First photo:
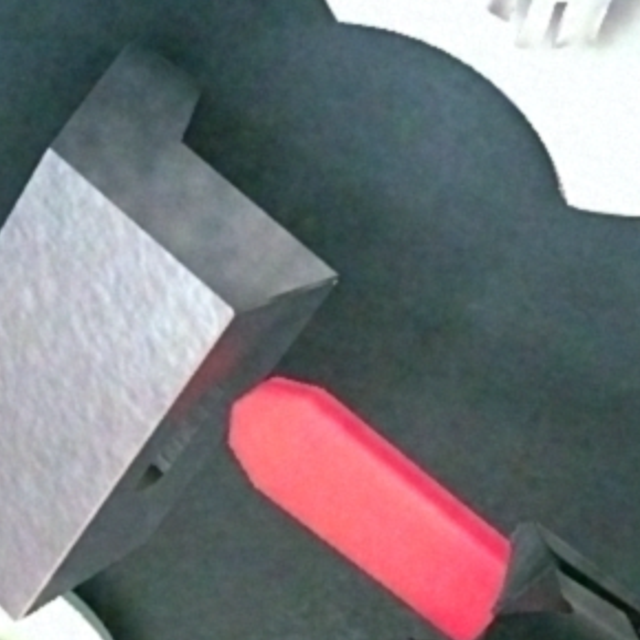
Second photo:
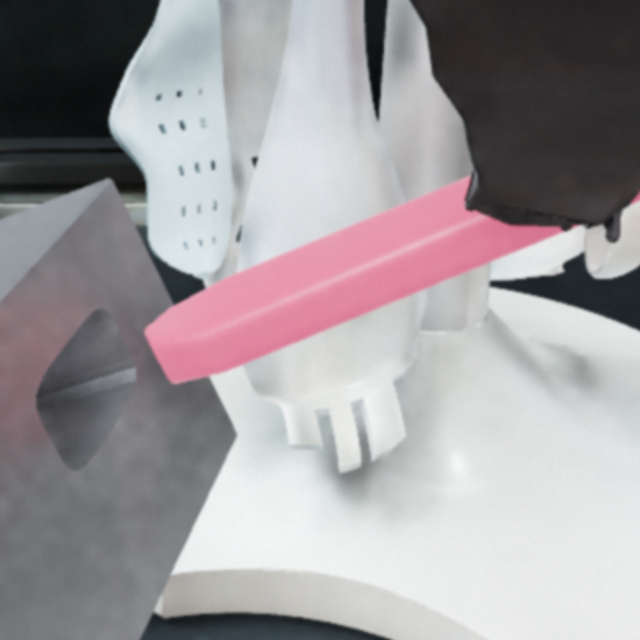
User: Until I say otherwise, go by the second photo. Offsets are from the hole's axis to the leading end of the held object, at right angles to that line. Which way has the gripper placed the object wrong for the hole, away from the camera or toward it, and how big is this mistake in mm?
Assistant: Away from the camera, 11.1 mm.
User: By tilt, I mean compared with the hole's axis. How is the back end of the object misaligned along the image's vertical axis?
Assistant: Tilted up
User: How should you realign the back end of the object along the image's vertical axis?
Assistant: Tilt it down
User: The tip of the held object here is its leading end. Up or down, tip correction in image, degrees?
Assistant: Up 3°
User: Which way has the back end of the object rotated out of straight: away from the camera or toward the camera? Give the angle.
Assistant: Away from the camera, 2°
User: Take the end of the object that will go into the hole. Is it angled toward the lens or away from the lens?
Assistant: Toward the lens
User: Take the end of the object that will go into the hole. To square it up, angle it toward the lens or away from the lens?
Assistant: Away from the lens
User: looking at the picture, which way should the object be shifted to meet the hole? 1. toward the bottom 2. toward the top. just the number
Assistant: 1
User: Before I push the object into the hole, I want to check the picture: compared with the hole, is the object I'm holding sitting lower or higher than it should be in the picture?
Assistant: higher
